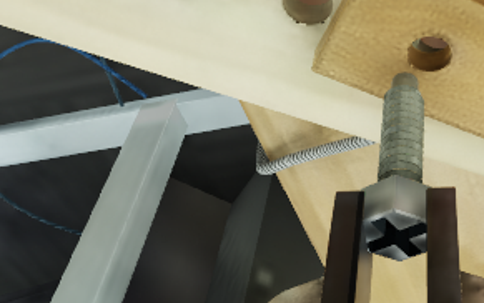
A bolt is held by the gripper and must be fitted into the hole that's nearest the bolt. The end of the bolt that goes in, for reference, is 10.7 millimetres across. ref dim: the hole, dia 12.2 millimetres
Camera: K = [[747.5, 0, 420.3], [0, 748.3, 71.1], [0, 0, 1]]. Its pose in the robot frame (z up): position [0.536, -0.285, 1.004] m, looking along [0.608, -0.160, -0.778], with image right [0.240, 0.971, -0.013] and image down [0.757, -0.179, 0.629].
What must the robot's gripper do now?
Tilt the bolt's back end 3 deg closer to the camera, pivoting on its leading end. Shift the bolt 6.6 mm right and 5.7 mm closer to the camera. Then push it straight in.
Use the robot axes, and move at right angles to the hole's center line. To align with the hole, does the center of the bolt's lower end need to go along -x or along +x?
-x
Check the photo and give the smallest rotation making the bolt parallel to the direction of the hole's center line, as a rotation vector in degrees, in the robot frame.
[-1, -3, 0]
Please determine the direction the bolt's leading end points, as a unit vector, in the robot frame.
[-0.05, 0.02, -1.00]
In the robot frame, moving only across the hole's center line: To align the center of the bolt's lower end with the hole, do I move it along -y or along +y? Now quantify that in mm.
+y, 7.8 mm
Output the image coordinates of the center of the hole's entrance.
[429, 55]
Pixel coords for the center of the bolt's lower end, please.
[405, 81]
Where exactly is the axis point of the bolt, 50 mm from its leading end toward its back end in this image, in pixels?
[397, 232]
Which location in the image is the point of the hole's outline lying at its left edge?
[407, 54]
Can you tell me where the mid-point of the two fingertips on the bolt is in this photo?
[398, 220]
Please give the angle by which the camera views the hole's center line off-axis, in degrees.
38 deg
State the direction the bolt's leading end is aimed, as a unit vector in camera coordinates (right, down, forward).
[0.02, -0.67, 0.74]
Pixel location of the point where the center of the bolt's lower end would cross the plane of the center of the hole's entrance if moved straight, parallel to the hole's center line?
[405, 70]
